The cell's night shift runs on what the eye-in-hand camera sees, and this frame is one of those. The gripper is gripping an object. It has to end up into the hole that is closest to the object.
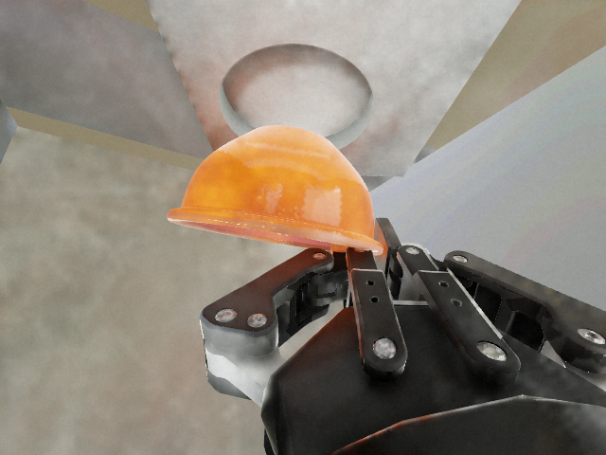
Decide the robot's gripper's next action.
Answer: Swing the object's tail end 6° right and 15° closer to the camera, pivoting on its leading end. Shift the object 10.8 mm closer to the camera. Then slide it straight in.
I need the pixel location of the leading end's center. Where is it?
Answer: x=292, y=144
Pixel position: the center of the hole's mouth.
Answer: x=296, y=114
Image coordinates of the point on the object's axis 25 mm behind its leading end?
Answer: x=285, y=188
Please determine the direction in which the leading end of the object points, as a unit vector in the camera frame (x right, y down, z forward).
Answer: [0.15, -0.98, 0.10]
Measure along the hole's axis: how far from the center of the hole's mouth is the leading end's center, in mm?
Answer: 11.7 mm
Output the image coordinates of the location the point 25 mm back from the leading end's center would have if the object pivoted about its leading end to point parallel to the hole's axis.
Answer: x=290, y=185
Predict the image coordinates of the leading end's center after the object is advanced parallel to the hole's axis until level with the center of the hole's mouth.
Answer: x=293, y=127
